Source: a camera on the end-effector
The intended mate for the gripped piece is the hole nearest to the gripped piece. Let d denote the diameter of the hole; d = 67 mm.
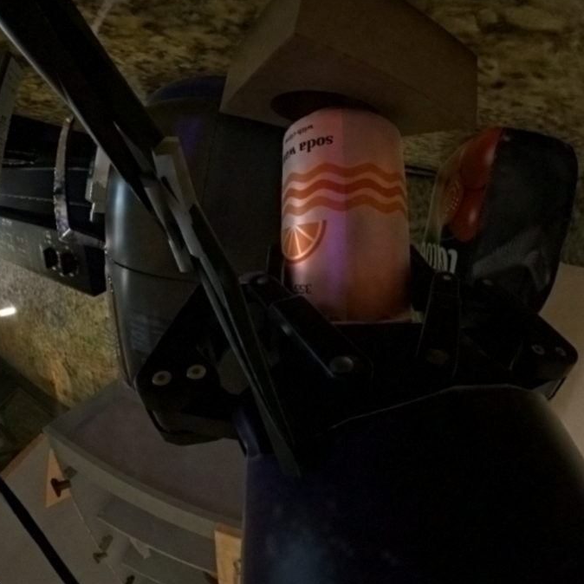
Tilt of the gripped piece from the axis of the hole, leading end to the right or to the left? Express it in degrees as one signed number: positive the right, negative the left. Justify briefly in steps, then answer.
Leading end at (341, 126)
50 mm back along its center line: (344, 210)
If it were straight, that would be at (328, 211)
The difference has a component of 14.4 px to the right
At about 1.83 px/mm, that's 14.4 / 1.83 = 7.9 mm
Its back end leans asin(7.9 / 50) = 9° that way, so its leading end points to the left
Answer: -9
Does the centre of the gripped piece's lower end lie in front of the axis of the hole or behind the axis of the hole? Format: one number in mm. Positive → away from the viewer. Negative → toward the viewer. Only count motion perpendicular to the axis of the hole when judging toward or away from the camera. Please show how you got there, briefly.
Leading end at (341, 126), hole at (326, 113)
Gap along the axis ≈ 7.0 mm
Pushed straight in, it lands at (343, 115)
Its miss has a component of 0.7 px toward the viewer
Scale that way ≈ 0.55 px/mm
Offset = 0.7 / 0.55 = 1.3 mm
Answer: -1.3
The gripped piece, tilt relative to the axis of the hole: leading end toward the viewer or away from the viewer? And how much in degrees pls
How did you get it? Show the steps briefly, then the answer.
If it were straight, the gripped piece would be seen about 73° from end-on
It's seen about 61° from end-on
Its back end leans 73 - 61 = 12° toward the viewer, so its leading end points away from the viewer
Answer: away, 12°
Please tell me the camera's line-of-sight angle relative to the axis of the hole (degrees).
71°
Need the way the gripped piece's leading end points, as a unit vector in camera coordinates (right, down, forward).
[0.00, -0.99, 0.11]
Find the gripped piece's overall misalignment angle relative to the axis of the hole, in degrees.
16°
